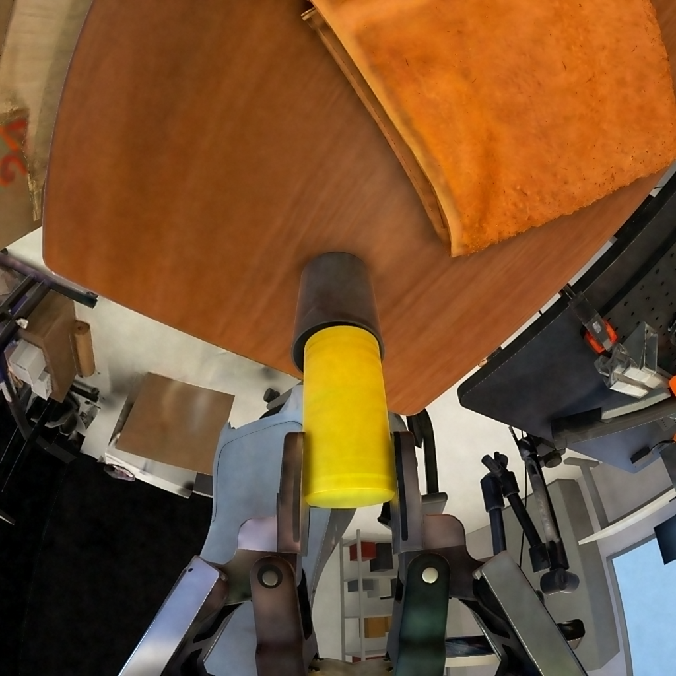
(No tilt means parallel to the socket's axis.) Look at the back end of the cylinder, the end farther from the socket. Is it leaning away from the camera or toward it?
Away
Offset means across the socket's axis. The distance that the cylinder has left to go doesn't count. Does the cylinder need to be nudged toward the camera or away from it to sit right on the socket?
Away from it
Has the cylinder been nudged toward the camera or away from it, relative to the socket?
Toward it
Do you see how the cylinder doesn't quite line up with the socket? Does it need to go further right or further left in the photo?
It needs to go further left.
